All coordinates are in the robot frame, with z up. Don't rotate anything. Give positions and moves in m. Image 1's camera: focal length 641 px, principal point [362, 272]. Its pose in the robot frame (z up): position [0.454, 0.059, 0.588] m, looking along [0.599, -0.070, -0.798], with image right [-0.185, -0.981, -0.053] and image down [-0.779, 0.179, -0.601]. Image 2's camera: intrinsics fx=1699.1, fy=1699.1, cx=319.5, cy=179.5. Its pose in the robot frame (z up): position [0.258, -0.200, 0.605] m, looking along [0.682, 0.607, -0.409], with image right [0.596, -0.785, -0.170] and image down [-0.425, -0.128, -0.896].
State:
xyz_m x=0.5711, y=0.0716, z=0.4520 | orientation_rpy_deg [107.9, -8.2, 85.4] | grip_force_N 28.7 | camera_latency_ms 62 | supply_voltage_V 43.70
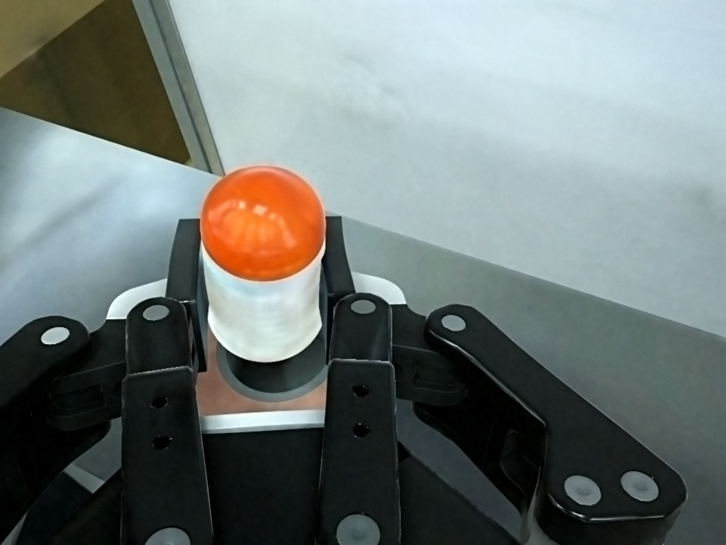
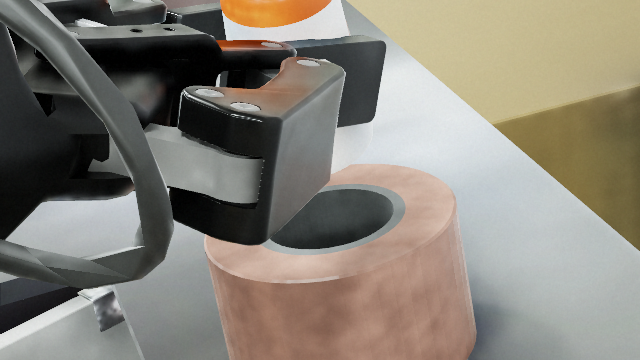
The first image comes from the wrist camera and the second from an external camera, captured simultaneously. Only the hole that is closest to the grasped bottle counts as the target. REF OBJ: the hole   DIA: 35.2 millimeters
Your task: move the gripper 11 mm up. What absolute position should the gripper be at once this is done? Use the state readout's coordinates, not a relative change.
x=0.5711, y=0.0716, z=0.4630
